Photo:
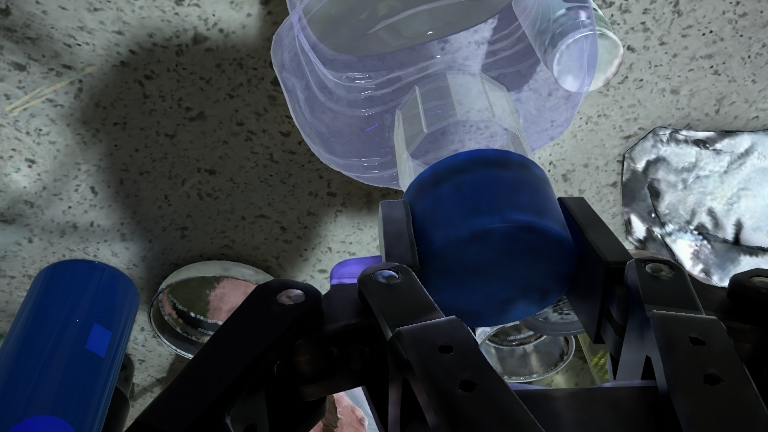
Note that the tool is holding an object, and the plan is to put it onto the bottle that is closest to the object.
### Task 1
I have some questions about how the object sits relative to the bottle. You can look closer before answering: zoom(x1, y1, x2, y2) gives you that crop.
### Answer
zoom(300, 50, 540, 290)
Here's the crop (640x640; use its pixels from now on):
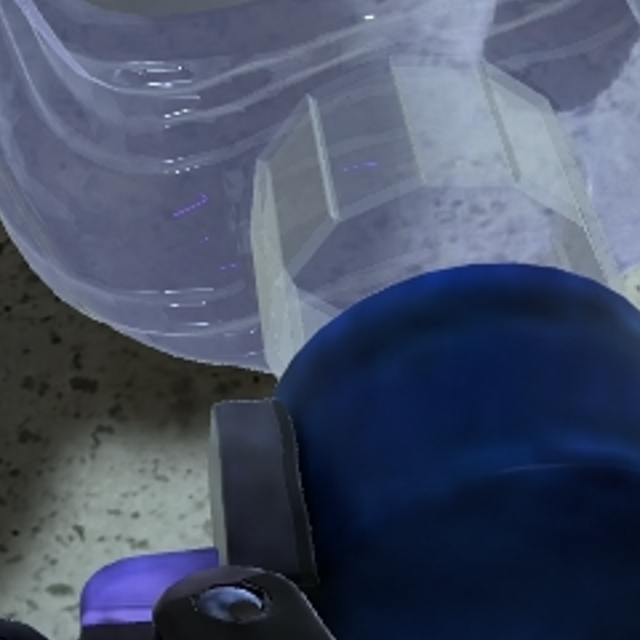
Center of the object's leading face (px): [465, 411]
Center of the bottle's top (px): [442, 324]
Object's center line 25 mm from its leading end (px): [512, 605]
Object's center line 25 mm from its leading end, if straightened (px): [510, 587]
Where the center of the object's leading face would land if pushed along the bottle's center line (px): [461, 395]
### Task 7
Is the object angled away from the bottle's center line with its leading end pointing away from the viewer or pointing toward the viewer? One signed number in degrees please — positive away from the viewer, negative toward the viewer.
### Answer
-6
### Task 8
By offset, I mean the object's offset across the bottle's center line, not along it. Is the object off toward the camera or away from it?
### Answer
away
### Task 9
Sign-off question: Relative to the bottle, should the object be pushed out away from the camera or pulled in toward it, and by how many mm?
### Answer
In toward the camera, 9.6 mm
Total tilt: 6 deg
